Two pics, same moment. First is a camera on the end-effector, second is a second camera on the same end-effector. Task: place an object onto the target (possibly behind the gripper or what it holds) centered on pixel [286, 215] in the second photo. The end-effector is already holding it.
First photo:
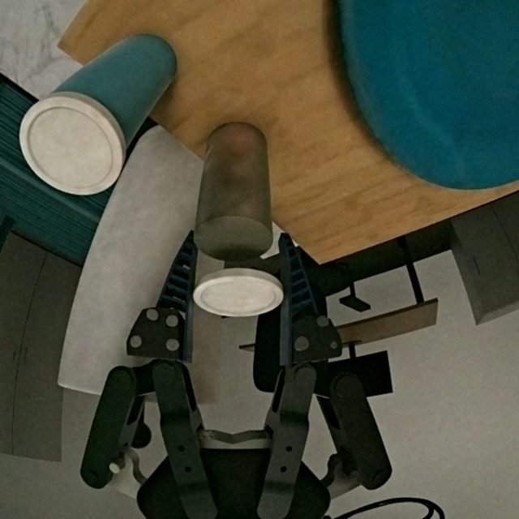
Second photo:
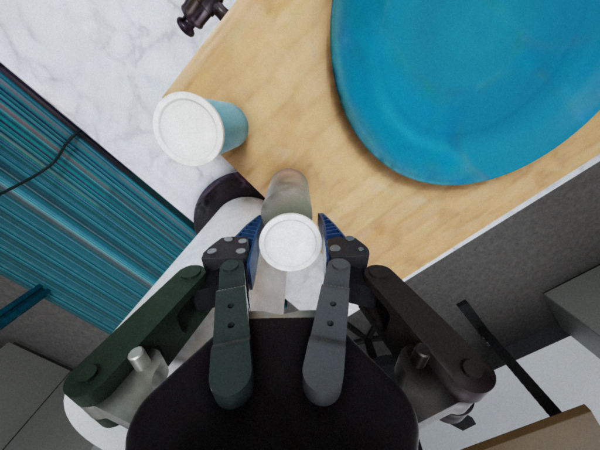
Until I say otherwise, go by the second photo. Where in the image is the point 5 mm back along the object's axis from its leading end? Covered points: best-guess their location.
(290, 244)

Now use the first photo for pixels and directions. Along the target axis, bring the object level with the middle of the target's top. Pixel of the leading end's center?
(238, 253)

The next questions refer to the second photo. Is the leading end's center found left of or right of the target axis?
Right

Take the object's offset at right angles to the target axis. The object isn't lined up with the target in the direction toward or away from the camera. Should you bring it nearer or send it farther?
Nearer

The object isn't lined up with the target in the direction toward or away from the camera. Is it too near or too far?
Too far

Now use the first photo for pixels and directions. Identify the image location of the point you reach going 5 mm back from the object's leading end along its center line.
(238, 300)

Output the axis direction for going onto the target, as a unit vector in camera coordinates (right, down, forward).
[-0.03, -0.86, 0.50]

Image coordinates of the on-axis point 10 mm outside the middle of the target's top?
(232, 260)

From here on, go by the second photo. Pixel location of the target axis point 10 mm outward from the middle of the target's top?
(286, 221)

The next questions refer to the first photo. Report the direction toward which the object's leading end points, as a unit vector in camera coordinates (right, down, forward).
[-0.03, -0.83, 0.56]

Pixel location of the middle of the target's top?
(233, 242)

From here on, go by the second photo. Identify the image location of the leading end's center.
(290, 241)

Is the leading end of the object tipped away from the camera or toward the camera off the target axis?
Away

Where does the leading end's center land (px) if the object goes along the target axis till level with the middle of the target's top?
(291, 228)

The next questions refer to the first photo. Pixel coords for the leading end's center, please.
(238, 290)

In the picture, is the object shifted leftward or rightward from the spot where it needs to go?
It's shifted rightward.

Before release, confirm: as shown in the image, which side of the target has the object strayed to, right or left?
Right
